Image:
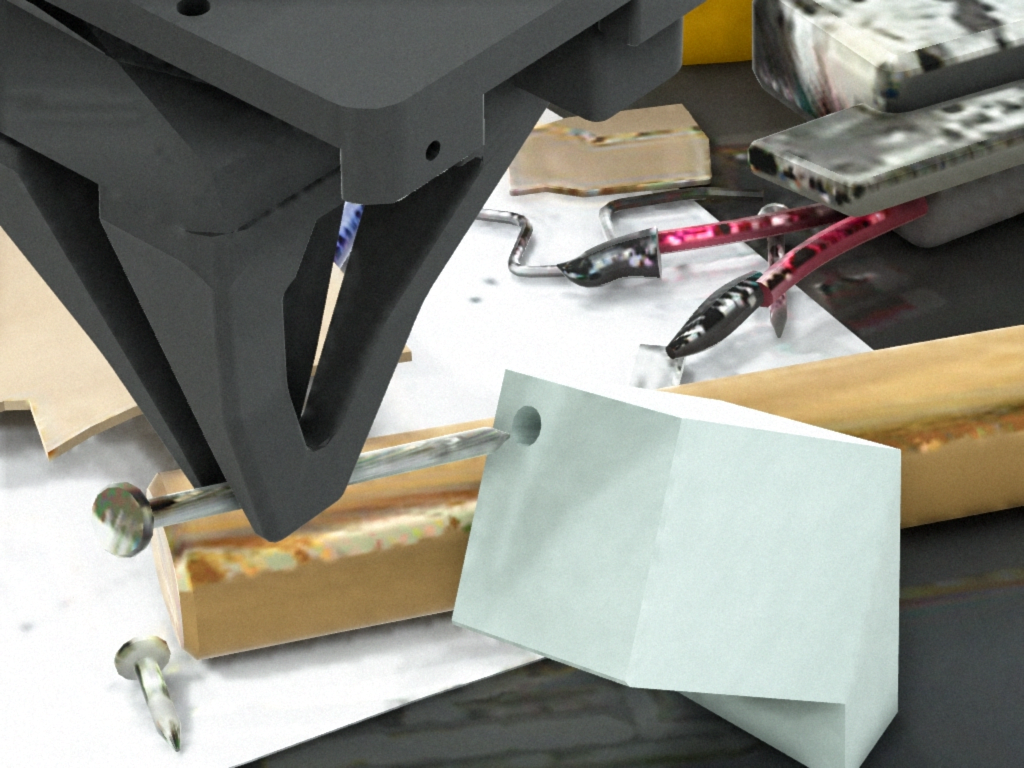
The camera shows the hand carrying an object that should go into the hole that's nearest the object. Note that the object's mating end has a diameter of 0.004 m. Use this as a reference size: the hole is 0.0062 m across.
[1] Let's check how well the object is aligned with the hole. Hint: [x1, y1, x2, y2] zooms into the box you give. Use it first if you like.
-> [320, 300, 590, 570]
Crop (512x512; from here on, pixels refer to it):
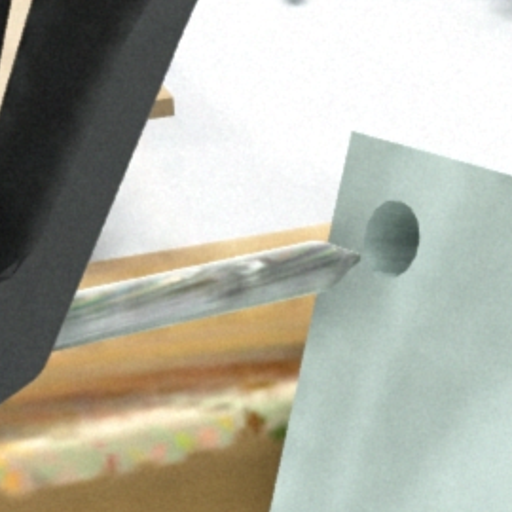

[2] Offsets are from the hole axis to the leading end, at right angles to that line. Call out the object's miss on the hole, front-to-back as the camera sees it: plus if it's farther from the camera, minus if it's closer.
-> +1.1 mm

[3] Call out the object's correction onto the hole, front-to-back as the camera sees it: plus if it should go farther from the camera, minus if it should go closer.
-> -1.1 mm

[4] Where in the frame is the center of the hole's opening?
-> (391, 239)

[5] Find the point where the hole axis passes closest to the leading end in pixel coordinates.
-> (369, 236)

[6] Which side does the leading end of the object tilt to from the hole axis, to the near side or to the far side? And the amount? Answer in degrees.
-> far side, 12°

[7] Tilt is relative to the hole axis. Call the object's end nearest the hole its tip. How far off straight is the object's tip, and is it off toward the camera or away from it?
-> 12°, away from the camera

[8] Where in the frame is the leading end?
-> (356, 257)

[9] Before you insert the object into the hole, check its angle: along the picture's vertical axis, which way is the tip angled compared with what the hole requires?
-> Up

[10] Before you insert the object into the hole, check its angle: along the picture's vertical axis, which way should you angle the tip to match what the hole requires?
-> Down

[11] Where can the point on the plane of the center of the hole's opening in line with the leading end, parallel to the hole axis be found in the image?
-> (379, 261)

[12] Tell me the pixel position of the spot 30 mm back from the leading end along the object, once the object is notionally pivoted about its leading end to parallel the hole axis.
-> (70, 218)
